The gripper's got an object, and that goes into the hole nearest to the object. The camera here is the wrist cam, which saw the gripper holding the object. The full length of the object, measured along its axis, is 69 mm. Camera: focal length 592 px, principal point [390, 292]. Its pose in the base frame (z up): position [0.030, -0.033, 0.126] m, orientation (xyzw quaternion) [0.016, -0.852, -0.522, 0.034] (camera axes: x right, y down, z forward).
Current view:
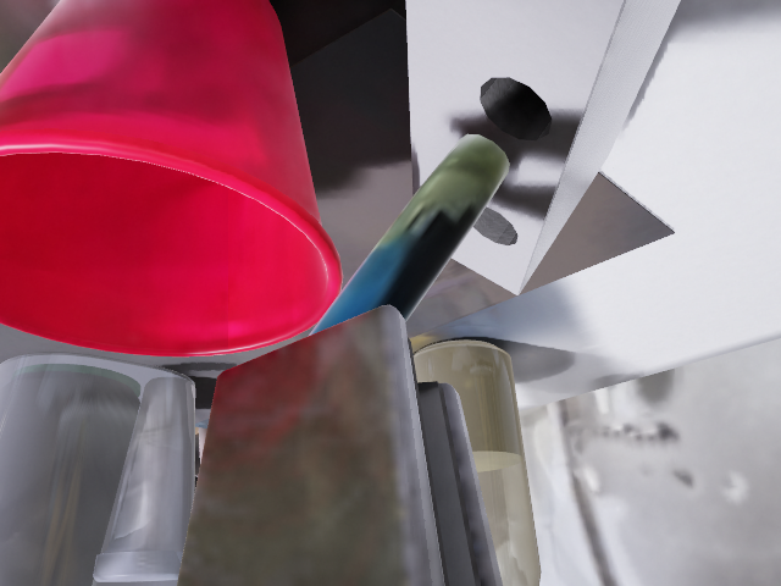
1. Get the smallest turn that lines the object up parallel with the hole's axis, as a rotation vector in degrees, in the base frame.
[0, 0, 0]

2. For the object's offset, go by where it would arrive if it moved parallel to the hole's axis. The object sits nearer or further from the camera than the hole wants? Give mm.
Further, 5.2 mm.

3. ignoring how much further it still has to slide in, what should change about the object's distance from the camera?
make it closer

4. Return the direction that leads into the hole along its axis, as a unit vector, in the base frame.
[-0.59, -0.12, -0.80]

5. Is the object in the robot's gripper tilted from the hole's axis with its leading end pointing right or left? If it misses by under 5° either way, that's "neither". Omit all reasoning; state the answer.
neither

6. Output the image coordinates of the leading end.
[484, 155]

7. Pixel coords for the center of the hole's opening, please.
[514, 110]

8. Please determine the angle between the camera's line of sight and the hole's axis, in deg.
52

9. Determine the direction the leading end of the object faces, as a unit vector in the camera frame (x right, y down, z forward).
[0.56, -0.77, 0.31]

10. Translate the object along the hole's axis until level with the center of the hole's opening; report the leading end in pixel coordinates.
[504, 127]

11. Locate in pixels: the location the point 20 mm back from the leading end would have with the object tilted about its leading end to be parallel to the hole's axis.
[418, 245]
